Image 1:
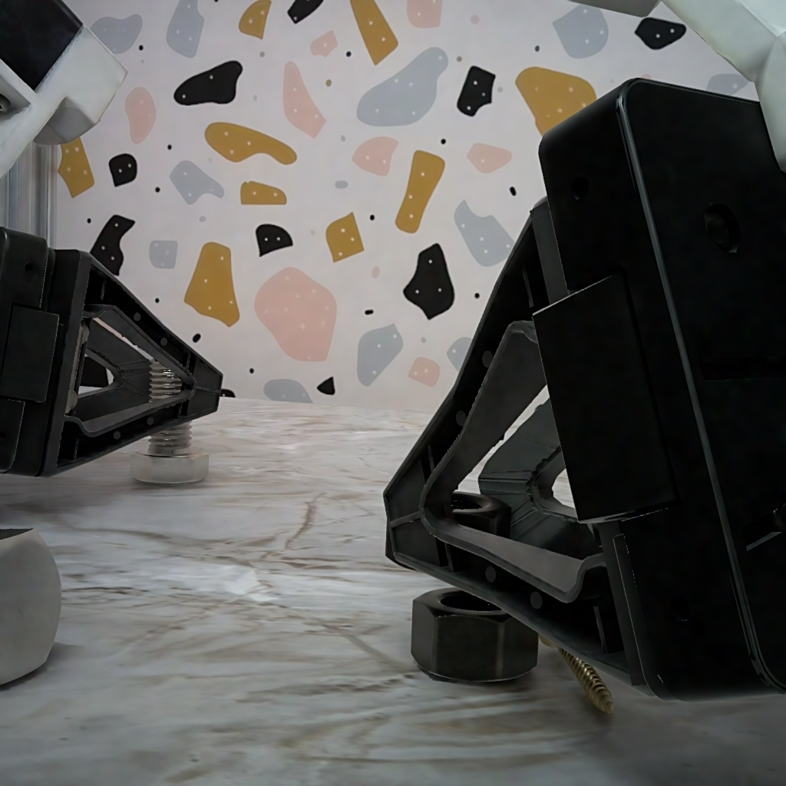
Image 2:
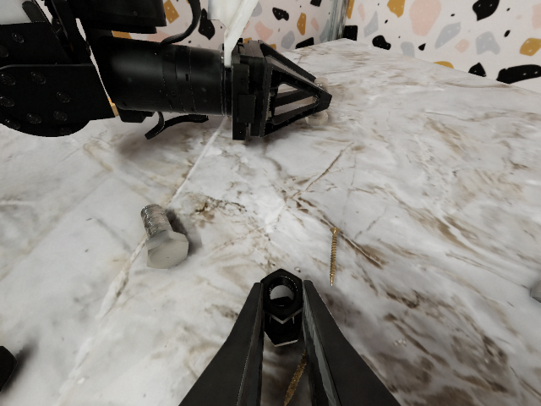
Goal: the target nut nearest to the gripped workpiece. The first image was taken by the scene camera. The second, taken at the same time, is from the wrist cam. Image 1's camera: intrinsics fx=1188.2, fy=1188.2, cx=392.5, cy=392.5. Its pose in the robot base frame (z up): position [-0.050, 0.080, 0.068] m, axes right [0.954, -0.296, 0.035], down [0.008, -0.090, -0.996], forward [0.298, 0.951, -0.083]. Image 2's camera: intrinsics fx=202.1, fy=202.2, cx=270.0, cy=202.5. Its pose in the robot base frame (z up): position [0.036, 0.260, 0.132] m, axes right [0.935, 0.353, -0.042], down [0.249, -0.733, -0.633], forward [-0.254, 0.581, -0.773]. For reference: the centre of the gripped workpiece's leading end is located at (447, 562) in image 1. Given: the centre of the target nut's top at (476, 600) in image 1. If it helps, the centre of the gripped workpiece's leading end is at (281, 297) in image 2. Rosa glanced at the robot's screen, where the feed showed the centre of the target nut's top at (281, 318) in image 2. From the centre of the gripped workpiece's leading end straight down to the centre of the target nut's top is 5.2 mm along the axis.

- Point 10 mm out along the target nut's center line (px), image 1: (478, 546)
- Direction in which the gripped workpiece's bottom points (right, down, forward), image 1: [-0.05, 0.99, 0.11]
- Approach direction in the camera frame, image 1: [-0.03, 1.00, 0.08]
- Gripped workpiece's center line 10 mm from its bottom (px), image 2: (281, 293)
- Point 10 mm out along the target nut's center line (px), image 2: (281, 314)
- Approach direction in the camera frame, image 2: [0.04, 0.63, 0.77]
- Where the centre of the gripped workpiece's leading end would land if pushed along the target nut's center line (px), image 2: (281, 300)
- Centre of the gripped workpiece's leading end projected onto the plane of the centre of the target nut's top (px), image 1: (446, 589)

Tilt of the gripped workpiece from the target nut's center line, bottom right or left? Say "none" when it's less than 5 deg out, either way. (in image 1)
none

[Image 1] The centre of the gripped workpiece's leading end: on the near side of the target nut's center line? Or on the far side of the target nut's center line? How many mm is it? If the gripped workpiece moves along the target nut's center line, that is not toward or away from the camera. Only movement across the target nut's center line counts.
6.8 mm to the far side

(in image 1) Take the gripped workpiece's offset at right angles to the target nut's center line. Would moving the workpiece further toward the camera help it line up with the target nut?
Yes

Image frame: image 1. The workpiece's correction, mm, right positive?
5.6 mm

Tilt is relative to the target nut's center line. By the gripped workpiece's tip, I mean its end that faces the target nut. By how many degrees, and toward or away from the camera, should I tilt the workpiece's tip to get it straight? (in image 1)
2 degrees, toward the camera.

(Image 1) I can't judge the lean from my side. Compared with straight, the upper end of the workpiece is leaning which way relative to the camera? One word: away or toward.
toward
